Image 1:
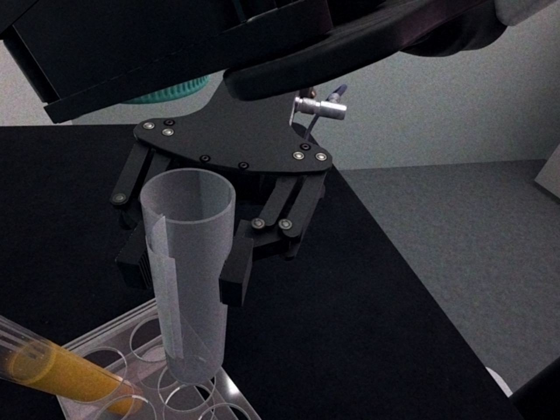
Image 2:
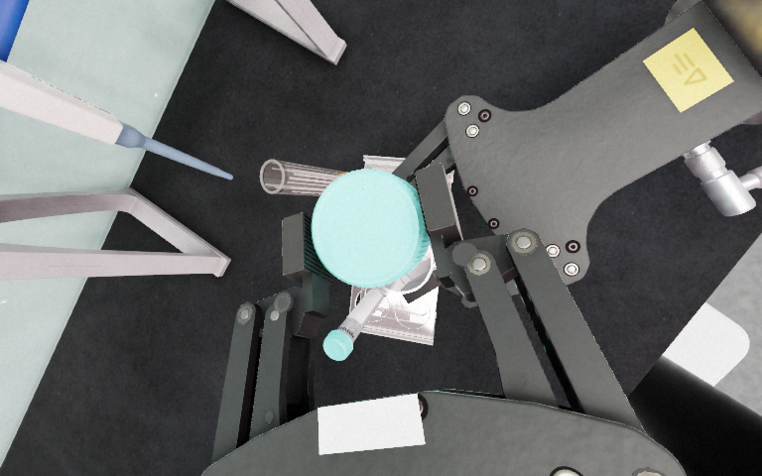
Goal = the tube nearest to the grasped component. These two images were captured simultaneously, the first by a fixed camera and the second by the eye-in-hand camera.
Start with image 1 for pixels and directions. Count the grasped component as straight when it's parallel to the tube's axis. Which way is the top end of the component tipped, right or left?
It's tipped left.

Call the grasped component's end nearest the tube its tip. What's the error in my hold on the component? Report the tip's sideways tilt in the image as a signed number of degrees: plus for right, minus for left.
4°

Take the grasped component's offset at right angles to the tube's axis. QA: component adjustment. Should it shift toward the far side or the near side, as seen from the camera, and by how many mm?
Near side, 10.2 mm

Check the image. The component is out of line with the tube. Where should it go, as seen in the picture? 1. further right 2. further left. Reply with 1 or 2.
1

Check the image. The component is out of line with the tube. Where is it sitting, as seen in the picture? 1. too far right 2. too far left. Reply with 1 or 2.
2
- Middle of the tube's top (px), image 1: (189, 193)
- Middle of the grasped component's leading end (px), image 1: (144, 76)
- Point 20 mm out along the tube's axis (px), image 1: (187, 133)
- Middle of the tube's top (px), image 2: (399, 260)
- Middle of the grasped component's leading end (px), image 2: (377, 228)
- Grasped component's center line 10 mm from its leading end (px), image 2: (367, 228)
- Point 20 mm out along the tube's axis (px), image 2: (391, 267)
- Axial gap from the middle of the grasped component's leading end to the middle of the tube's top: 31.4 mm
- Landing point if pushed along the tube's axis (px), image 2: (393, 227)
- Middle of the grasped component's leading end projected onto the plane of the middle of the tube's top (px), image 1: (154, 175)
